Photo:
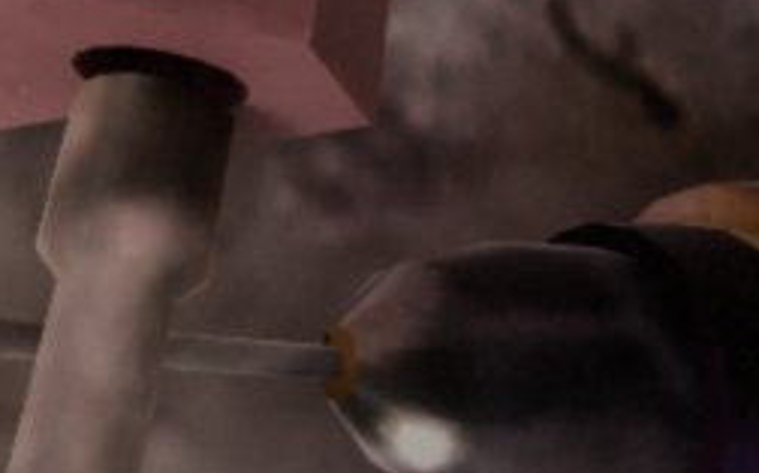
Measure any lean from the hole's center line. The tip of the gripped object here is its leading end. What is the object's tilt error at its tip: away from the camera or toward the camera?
The tip is off by 9° away from the camera.
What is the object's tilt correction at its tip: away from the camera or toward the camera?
The tip needs 9° toward the camera.
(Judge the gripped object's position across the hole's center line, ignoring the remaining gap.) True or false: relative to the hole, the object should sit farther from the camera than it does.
False
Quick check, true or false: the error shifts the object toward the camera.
False
